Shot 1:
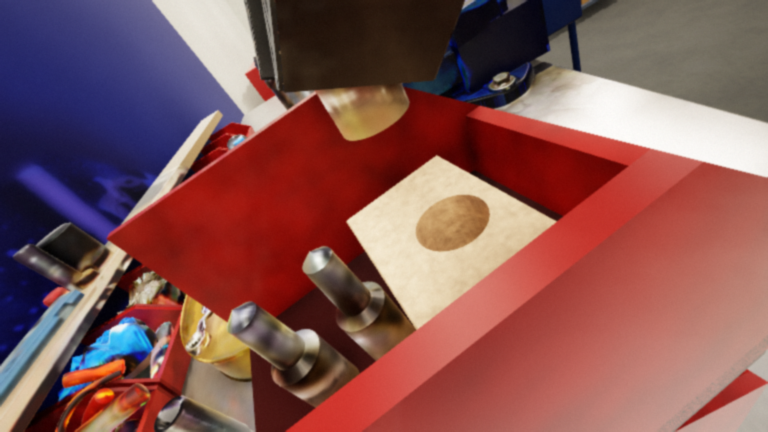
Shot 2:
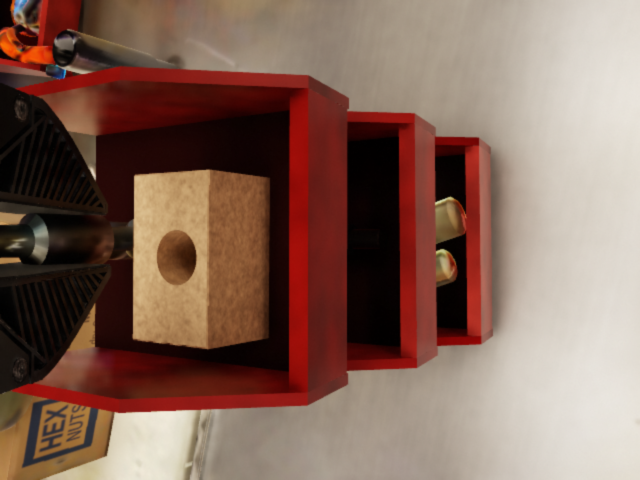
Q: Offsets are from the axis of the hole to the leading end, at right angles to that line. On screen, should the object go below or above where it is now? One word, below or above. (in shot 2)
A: below
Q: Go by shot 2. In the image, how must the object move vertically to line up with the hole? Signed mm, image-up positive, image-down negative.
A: -5.7 mm
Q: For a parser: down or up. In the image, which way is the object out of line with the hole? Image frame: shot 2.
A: up
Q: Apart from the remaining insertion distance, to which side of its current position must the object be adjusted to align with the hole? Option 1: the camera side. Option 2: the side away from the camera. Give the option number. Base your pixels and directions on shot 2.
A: 1
